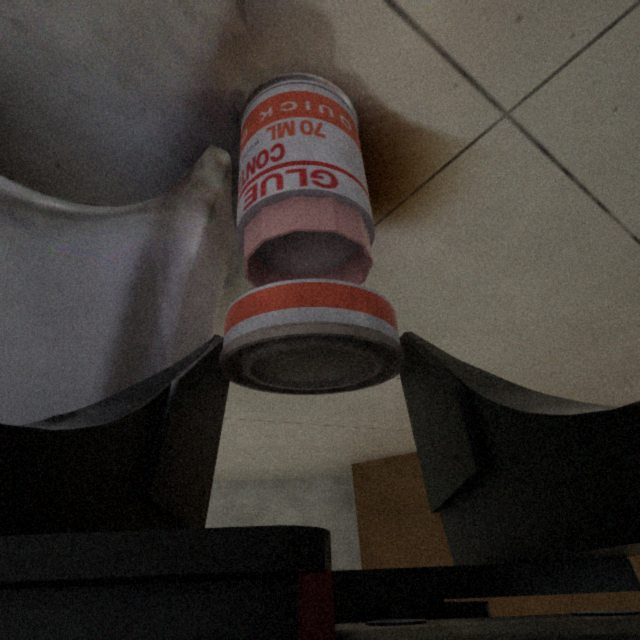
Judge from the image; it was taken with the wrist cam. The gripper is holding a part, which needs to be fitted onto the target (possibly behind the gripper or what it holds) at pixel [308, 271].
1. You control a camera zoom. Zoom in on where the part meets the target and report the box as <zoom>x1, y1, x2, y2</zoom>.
<zoom>130, 30, 480, 380</zoom>
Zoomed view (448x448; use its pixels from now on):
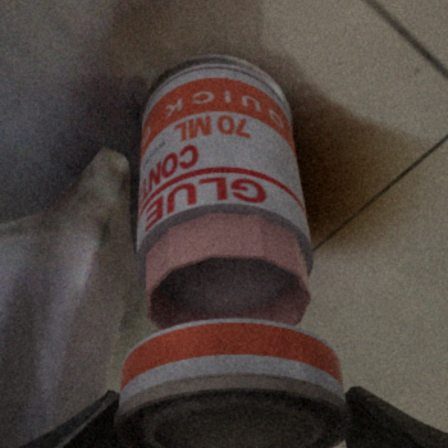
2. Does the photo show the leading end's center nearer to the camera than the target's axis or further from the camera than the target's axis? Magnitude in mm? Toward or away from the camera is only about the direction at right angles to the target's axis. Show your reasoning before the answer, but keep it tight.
Leading end at (232, 376), target at (228, 308)
Gap along the axis ≈ 33.5 mm
Pushed straight on, it lands at (227, 290)
Its miss has a component of 18.6 px nearer to the camera
Scale that way ≈ 1.62 px/mm
Offset = 18.6 / 1.62 = 11.5 mm
Final answer: nearer, 11.5 mm
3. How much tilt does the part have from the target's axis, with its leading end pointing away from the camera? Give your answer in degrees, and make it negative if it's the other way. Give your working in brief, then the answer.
If it were straight, the part would be seen about 64° from end-on
It's seen about 64° from end-on
Its back end leans 64 - 64 = 0°
Final answer: 0
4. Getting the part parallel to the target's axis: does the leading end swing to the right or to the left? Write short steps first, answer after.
Leading end at (232, 376)
20 mm back along its center line: (234, 436)
If it were straight, that would be at (236, 436)
The difference has a component of 2.2 px to the left
At about 3.34 px/mm, that's 2.2 / 3.34 = 0.7 mm
Its back end leans asin(0.7 / 20) = 2° that way, so its leading end points to the right
Final answer: left
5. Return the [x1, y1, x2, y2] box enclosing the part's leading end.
[122, 318, 340, 414]
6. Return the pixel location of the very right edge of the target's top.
(310, 303)
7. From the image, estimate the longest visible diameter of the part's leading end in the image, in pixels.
218 px
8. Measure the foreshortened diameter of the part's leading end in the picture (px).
96 px
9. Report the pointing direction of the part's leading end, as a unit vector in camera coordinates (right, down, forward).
[-0.04, -0.90, 0.44]
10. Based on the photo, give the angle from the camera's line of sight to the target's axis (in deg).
56 degrees
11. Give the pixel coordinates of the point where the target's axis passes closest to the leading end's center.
(233, 391)
